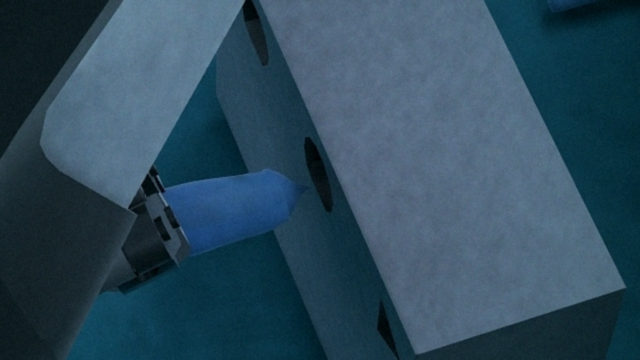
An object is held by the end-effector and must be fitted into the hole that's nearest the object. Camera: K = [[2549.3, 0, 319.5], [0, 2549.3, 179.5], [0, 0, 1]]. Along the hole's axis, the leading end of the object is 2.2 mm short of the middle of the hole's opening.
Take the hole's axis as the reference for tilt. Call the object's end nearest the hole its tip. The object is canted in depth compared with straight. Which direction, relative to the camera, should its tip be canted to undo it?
Toward the camera
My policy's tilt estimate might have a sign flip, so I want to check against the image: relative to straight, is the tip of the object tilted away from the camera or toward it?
The tip is tilted away from the camera.
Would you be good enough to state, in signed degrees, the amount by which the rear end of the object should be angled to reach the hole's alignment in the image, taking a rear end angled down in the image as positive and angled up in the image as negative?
+2°
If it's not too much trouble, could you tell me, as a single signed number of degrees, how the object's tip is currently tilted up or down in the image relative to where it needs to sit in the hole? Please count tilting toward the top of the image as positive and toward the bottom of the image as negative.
-2°
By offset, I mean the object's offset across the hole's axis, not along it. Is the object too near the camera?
No
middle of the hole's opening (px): [318, 175]
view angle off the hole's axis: 78°
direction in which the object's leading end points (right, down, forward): [0.93, -0.25, 0.25]
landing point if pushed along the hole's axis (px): [319, 184]
